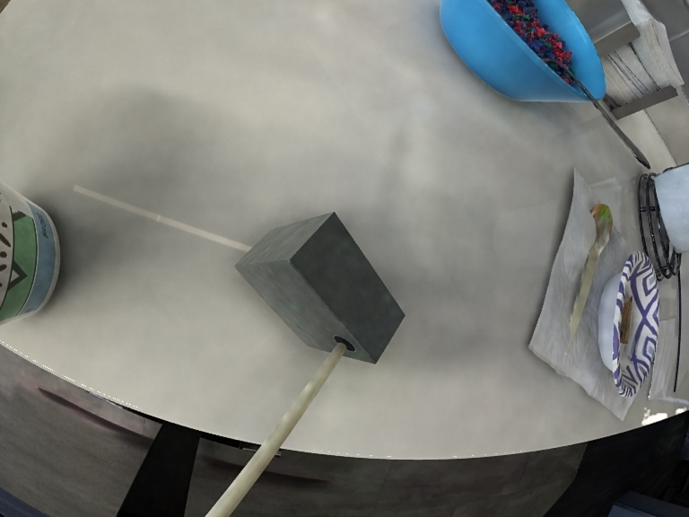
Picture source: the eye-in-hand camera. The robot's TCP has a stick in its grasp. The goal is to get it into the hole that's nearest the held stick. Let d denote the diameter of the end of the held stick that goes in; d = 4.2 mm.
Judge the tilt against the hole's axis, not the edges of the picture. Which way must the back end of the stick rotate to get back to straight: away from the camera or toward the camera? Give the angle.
Away from the camera, 10°
